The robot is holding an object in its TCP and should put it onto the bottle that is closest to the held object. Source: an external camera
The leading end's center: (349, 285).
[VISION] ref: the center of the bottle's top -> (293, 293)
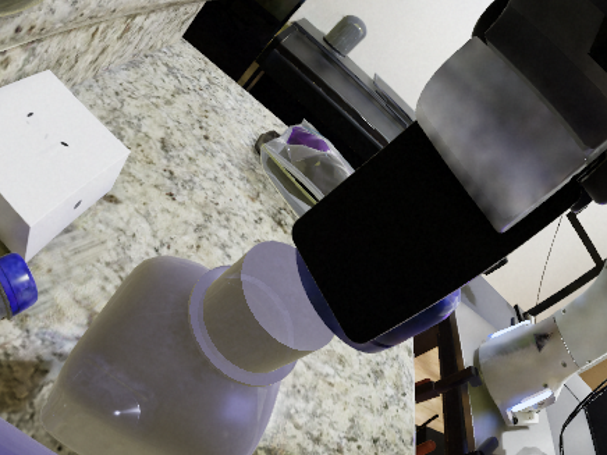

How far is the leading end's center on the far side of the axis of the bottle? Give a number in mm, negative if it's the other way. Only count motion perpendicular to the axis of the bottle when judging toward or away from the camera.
5.4
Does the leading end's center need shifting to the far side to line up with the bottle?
no
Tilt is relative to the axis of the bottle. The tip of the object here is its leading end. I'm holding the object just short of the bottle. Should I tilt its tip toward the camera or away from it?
Away from the camera.
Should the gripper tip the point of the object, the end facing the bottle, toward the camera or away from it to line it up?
Away from it
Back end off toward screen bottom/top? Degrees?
Toward screen bottom, 2°
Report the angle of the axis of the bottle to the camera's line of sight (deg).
49°
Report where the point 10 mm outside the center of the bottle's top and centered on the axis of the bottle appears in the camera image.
(325, 270)
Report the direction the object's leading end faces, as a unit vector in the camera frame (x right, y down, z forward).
[-0.72, 0.57, 0.40]
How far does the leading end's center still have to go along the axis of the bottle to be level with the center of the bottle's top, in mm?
9.1 mm
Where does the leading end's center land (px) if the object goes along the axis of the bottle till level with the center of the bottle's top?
(320, 304)
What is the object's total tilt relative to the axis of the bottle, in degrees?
5°
